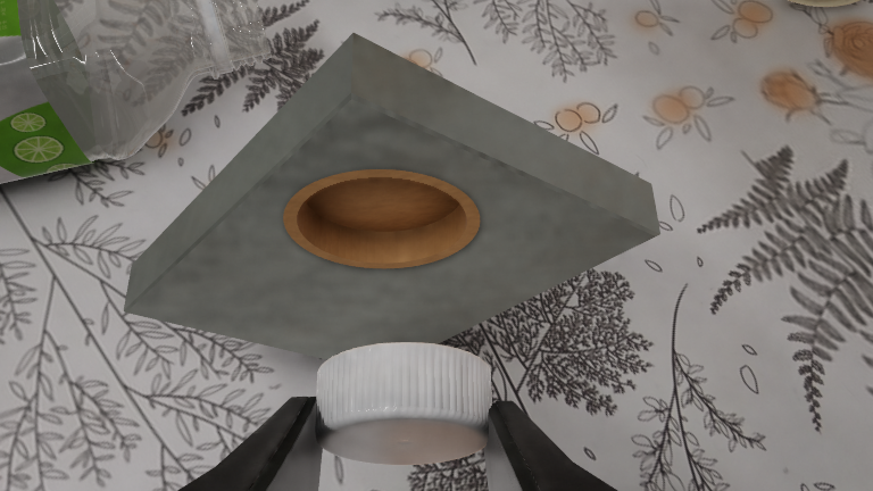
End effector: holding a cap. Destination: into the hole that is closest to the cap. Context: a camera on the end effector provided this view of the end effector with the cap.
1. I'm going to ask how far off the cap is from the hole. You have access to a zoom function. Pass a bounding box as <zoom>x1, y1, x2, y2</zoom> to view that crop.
<zoom>220, 101, 610, 491</zoom>
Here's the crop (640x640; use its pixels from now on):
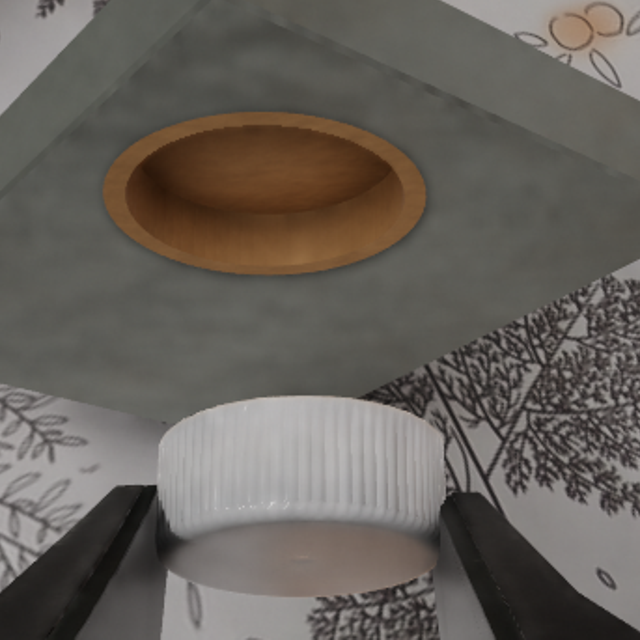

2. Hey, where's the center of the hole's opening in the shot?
(265,202)

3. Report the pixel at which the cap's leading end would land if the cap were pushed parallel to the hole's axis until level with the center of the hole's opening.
(301,235)

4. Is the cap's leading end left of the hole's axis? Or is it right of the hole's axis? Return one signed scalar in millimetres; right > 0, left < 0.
4

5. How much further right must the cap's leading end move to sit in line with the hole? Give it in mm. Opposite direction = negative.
-4

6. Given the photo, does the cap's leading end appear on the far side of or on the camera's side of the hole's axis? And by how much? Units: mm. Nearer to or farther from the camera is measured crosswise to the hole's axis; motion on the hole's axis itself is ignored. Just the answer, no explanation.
far side, 8 mm

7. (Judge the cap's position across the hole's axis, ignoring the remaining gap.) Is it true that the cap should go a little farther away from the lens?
No

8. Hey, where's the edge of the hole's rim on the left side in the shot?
(125,201)

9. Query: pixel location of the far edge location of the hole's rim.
(267,266)

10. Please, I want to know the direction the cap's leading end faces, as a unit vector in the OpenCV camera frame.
[-0.02, -0.87, 0.50]

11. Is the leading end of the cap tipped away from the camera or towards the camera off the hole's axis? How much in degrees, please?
away, 1°

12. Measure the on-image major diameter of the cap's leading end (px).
284 px

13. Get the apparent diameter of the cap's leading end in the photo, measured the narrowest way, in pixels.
102 px

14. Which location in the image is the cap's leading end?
(301,450)

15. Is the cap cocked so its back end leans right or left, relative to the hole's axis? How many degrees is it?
0°

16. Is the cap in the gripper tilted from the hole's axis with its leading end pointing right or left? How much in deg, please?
0°

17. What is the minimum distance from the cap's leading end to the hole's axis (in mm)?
9 mm
